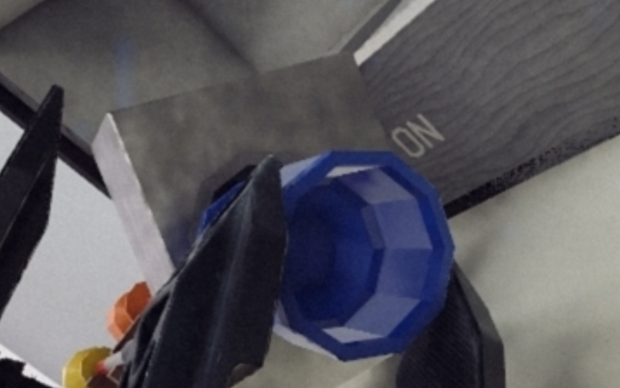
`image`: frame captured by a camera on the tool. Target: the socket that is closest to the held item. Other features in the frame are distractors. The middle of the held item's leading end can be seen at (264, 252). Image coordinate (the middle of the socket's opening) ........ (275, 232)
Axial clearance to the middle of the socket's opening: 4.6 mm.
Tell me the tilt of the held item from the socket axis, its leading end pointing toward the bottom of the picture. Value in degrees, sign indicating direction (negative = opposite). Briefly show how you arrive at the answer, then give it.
Leading end at (264, 252)
50 mm back along its center line: (339, 253)
If it were straight, that would be at (339, 228)
The difference has a component of 23.0 px toward the bottom of the picture
At about 4.3 px/mm, that's 23.0 / 4.3 = 5.3 mm
Its rear end leans asin(5.3 / 50) = 6° that way, so its leading end points toward the top of the picture
So: -6
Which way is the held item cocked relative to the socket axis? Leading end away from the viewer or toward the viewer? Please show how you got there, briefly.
Leading end at (264, 252)
50 mm back along its center line: (339, 253)
If it were straight, that would be at (339, 228)
The difference has a component of 6.8 px toward the viewer
At about 3.8 px/mm, that's 6.8 / 3.8 = 1.8 mm
Its rear end leans asin(1.8 / 50) = 2° that way, so its leading end points away from the viewer
So: Away
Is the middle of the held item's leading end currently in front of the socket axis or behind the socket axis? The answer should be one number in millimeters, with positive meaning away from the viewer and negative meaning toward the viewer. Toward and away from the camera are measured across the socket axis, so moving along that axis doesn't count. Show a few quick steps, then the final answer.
Leading end at (264, 252), socket at (275, 232)
Gap along the axis ≈ 4.6 mm
Pushed straight in, it lands at (259, 254)
Its miss has a component of 22.1 px toward the viewer
Scale that way ≈ 3.04 px/mm
Offset = 22.1 / 3.04 = 7.3 mm
So: -7.3
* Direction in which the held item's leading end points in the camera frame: [-0.49, 0.05, 0.87]
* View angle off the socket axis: 23 degrees
